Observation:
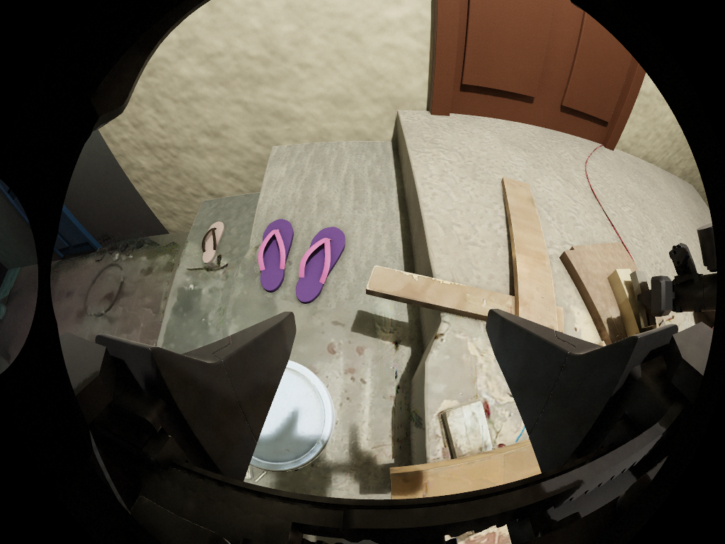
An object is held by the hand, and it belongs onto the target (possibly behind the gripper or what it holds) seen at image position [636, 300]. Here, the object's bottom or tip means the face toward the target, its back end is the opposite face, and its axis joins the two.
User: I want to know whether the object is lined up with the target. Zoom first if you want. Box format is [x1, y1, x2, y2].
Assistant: [550, 260, 700, 410]
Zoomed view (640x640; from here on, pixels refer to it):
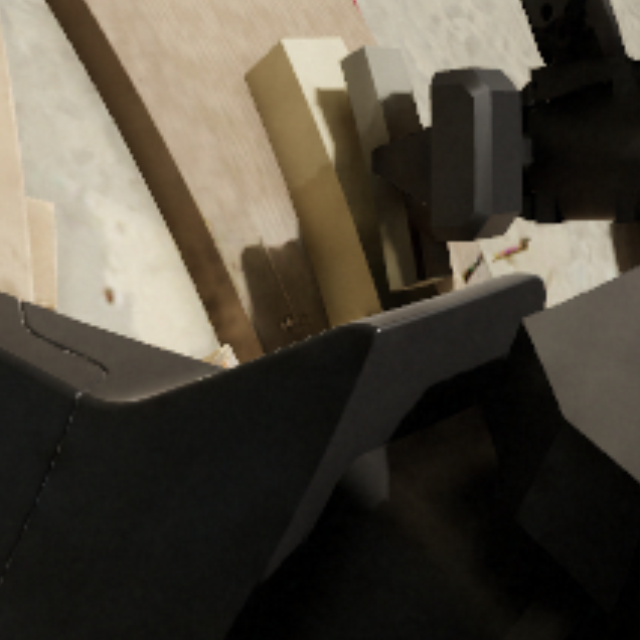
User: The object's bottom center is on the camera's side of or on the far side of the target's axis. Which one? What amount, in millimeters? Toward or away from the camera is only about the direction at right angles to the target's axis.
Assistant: Unclear from this view: somewhere between 14 mm to the camera's side and 0 mm. I'd look again from closer, or from another side.
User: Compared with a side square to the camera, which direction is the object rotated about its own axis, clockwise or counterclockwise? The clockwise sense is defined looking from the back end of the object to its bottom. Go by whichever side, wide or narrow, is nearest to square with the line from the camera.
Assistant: Clockwise
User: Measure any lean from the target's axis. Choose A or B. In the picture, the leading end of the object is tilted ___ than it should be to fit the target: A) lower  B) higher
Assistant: B
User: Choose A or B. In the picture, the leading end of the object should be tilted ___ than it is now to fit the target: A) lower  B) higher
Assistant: A
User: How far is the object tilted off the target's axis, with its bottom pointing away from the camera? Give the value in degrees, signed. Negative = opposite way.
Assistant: -2
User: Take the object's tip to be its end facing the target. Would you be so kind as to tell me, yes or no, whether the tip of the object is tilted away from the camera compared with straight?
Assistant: No
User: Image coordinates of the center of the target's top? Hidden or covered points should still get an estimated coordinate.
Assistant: [367, 171]
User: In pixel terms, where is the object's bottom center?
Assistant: [386, 172]
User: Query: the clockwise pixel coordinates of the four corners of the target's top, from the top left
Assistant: [280, 37], [341, 36], [444, 309], [386, 328]
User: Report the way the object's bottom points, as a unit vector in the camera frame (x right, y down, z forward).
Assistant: [-0.01, 0.40, 0.92]
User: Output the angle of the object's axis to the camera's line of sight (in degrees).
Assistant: 62
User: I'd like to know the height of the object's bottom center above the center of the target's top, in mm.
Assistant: 14
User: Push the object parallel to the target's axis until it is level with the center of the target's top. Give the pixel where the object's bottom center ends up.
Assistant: [368, 186]
